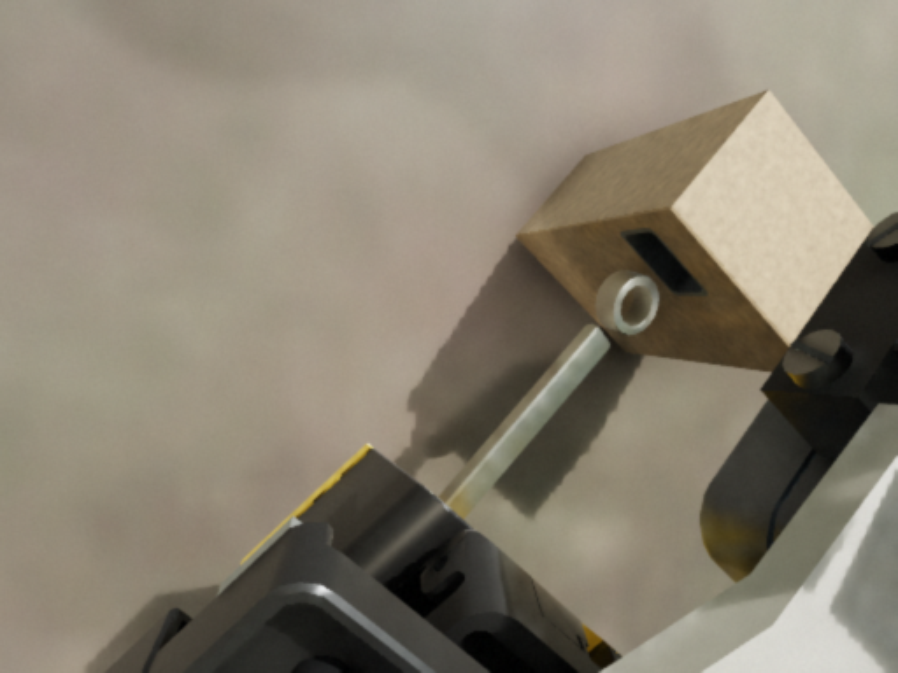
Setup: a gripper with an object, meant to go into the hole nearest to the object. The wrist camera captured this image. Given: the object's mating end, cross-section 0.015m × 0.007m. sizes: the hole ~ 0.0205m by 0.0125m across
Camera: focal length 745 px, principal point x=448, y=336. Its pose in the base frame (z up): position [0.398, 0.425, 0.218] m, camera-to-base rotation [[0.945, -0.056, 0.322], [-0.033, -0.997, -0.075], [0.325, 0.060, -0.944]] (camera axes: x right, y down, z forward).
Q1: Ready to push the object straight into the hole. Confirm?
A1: No. Turn the object 17.8° counterclockwise, as seen from its back end. Then slide it straight in.
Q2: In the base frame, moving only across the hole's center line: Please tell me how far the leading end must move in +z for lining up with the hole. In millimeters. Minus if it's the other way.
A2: +1
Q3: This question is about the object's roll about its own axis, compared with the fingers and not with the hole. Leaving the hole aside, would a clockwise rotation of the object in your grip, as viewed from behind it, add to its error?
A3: Yes
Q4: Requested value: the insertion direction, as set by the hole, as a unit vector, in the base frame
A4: [0.71, 0.71, 0.00]
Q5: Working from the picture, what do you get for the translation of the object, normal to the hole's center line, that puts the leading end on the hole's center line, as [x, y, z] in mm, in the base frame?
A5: [0.3, -0.3, 0.6]
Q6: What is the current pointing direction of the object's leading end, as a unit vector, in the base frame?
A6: [0.72, 0.70, 0.02]
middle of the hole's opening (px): x=663, y=263
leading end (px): x=646, y=280
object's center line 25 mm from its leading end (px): x=581, y=356
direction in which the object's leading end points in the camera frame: [0.66, -0.73, 0.16]
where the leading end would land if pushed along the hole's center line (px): x=661, y=262
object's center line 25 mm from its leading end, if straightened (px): x=583, y=357
